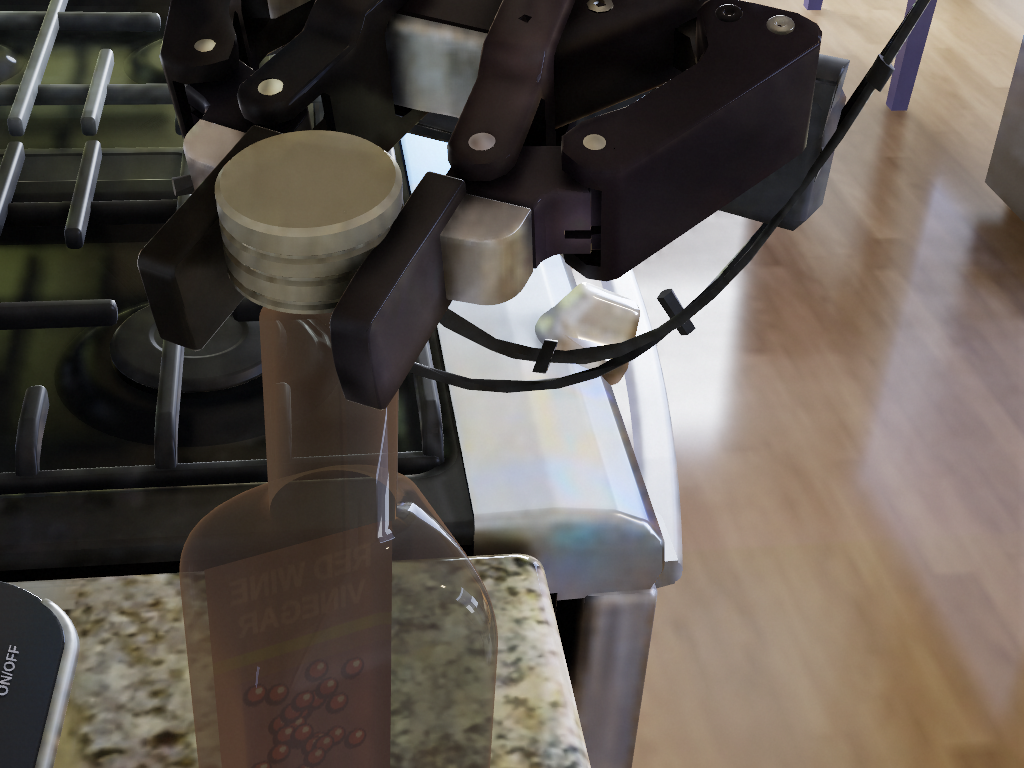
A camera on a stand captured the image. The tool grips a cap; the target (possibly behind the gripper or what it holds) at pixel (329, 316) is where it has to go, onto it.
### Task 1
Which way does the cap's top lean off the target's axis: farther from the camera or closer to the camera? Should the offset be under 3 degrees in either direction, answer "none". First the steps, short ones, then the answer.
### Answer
If it were straight, the cap would be seen about 61° from end-on
It's seen about 53° from end-on
Its top leans 61 - 53 = 8° closer to the camera, so its bottom points farther from the camera
Answer: Closer

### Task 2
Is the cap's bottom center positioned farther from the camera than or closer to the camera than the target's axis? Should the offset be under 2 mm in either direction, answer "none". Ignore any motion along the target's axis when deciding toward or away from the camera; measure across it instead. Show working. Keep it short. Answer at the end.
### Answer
Bottom at (316,258), target at (329,316)
Gap along the axis ≈ 12.2 mm
Pushed straight on, it lands at (318,319)
Its miss has a component of 2.9 px closer to the camera
Scale that way ≈ 2.89 px/mm
Offset = 2.9 / 2.89 = 1.0 mm
Answer: none

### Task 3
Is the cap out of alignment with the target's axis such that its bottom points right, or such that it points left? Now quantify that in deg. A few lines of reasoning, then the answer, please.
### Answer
Bottom at (316,258)
10 mm back along its center line: (311,211)
If it were straight, that would be at (315,206)
The difference has a component of 3.7 px left
At about 5.97 px/mm, that's 3.7 / 5.97 = 0.6 mm
Its top leans asin(0.6 / 10) = 3° that way, so its bottom points right
Answer: Right, 3 degrees
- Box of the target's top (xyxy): [259, 281, 400, 354]
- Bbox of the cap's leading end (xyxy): [226, 207, 406, 315]
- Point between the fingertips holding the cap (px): (259,336)
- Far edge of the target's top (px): (328,281)
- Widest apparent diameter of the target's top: 141 px
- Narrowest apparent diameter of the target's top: 72 px
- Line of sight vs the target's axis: 59 degrees
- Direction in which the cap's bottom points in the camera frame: [-0.01, 0.74, 0.67]
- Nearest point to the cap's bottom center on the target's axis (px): (328,256)
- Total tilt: 9 degrees
